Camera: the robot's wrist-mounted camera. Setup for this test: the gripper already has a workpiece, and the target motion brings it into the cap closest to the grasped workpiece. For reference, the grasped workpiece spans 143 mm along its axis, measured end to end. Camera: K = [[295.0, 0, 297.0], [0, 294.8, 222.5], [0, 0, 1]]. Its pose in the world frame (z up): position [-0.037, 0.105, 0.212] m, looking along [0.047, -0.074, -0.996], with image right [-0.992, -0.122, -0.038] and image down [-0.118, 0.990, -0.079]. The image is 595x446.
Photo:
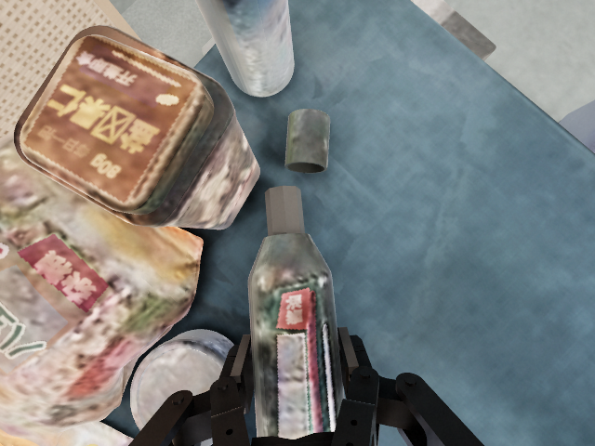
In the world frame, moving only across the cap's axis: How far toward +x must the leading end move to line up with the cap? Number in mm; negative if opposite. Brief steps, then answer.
Move to the right ≈ 13.8 mm, along [-1.00, -0.05, -0.06]
Move away from the viewer ≈ 3.3 mm, along [0.06, 0.00, -1.00]
x: 13.8 × -1.0 + 3.3 × 0.06 = -13.6 mm
Answer: -13.6
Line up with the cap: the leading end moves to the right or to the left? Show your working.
Leading end at [282, 190], cap at [306, 168]
Gap along the axis ≈ 16.4 mm
Pushed straight in, it lands at [284, 165]
Its miss has a component of 21.6 px to the left
Scale that way ≈ 1.57 px/mm
Offset = 21.6 / 1.57 = 13.8 mm
Answer: Right
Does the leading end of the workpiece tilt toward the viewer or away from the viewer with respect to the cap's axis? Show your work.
If it were straight, the workpiece would be seen about 80° from end-on
It's seen about 74° from end-on
Its rear end leans 80 - 74 = 6° toward the viewer, so its leading end points away from the viewer
Answer: Away
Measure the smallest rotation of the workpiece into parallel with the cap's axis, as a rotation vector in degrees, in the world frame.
[-5, 0, -9]
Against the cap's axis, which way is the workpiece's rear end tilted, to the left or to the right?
Right
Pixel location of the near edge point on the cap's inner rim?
[307, 162]
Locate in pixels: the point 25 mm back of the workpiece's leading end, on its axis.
[285, 230]
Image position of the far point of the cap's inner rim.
[305, 172]
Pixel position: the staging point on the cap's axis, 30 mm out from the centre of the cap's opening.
[302, 214]
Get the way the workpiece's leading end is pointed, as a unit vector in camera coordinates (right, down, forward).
[-0.09, -0.98, 0.16]
